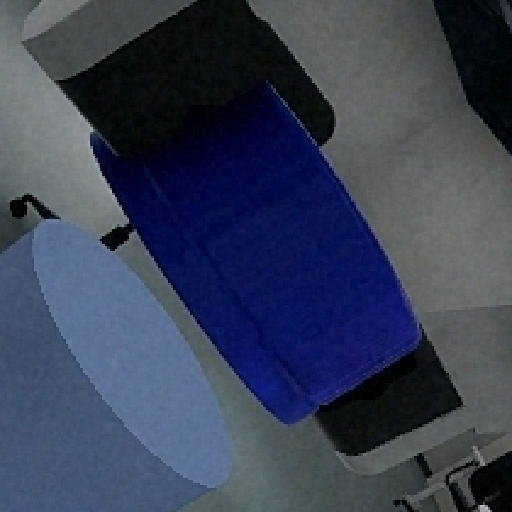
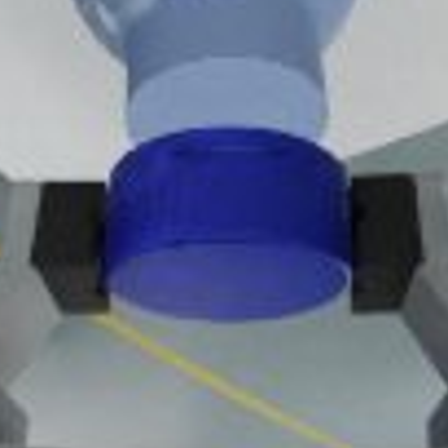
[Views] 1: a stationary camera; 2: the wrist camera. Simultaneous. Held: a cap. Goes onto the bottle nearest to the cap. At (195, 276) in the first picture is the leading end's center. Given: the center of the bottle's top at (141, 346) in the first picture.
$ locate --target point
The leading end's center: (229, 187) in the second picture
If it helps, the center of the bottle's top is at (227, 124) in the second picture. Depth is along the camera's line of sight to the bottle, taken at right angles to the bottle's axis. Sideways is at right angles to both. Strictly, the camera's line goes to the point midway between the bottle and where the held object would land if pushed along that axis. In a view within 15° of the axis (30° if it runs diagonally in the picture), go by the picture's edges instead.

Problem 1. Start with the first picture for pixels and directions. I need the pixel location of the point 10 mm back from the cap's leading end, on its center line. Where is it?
(269, 228)

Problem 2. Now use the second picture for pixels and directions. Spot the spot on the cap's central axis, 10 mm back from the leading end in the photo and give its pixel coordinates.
(229, 242)

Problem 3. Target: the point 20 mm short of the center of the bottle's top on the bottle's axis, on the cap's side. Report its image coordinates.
(235, 230)

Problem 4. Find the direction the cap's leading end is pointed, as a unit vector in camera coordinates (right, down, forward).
[0.06, -0.80, 0.60]

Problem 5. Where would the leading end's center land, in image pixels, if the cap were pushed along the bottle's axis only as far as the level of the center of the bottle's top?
(226, 147)

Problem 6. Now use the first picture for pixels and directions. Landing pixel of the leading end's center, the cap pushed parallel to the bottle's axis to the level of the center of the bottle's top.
(139, 315)

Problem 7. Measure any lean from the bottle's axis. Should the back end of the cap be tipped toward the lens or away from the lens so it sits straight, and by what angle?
Toward the lens, 6°

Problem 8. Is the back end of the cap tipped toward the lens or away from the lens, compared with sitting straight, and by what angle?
Away from the lens, 6°

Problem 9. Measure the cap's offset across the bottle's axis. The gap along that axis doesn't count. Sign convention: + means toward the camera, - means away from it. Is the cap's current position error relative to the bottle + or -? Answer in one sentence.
The error is -.

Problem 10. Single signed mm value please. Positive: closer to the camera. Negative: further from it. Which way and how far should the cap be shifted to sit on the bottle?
6.0

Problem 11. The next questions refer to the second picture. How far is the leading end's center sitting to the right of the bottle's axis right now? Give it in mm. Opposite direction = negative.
-0.5
